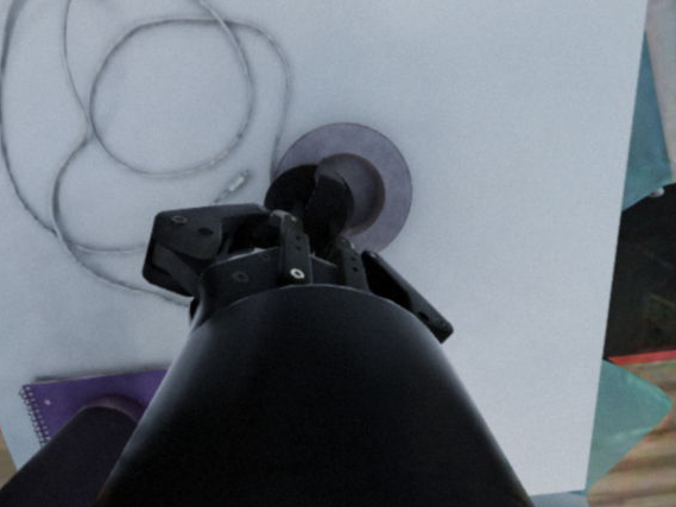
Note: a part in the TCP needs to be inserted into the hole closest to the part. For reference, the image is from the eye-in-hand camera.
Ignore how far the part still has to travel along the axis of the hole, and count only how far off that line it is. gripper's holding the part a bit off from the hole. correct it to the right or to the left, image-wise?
to the right
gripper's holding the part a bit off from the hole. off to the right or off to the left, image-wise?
to the left
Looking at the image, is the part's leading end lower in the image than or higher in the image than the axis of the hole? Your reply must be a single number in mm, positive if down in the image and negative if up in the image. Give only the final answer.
7.6
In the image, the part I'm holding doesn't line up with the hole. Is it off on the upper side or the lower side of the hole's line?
lower
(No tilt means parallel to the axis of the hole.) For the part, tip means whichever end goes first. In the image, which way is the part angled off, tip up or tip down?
Tip up
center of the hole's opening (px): [342, 196]
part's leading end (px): [309, 206]
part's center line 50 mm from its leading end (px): [309, 227]
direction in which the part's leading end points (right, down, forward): [-0.03, -0.38, 0.92]
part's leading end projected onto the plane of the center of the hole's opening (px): [309, 205]
